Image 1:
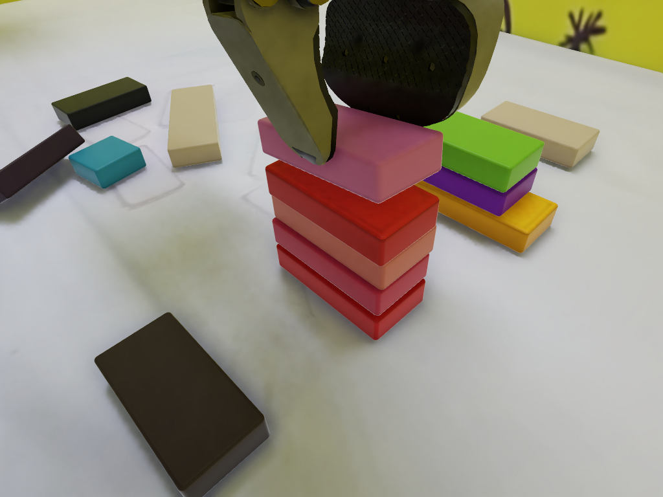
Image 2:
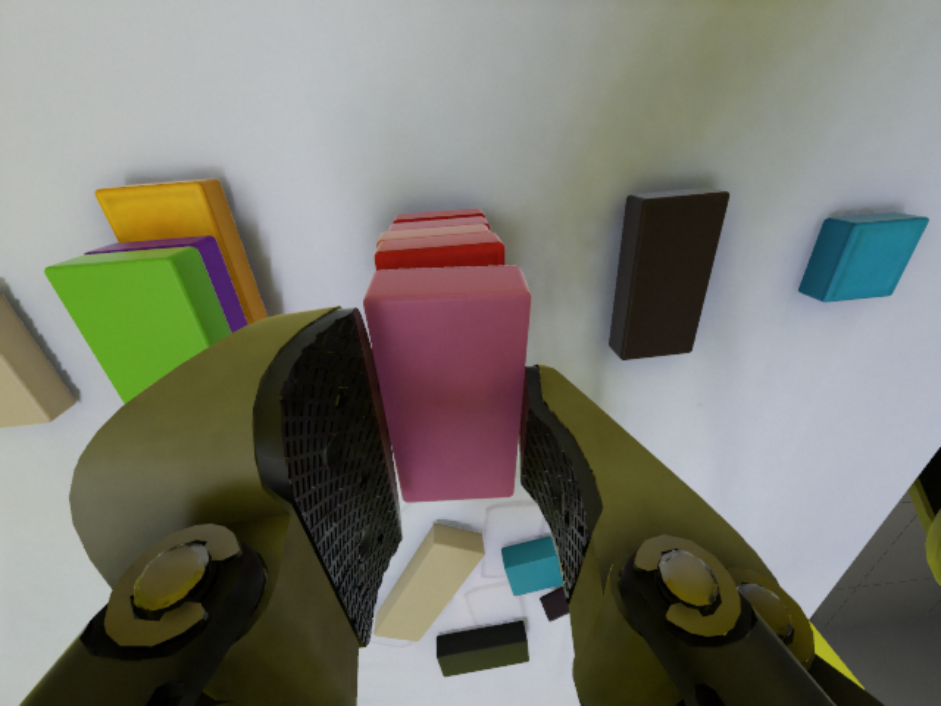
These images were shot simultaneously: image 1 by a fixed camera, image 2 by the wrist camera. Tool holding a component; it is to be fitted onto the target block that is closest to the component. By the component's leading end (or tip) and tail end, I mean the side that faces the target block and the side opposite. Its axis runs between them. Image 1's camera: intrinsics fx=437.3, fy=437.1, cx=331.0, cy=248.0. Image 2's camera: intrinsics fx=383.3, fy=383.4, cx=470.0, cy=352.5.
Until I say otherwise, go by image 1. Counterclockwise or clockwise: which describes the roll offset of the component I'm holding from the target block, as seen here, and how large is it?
Clockwise, 2°.
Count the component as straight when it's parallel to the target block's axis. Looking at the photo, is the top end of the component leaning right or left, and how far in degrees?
Left, 3°
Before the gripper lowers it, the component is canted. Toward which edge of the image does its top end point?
Left
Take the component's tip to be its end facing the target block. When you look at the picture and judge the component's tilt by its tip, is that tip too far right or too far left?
The tip is too far right.
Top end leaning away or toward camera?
away
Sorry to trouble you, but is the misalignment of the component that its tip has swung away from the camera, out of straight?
No
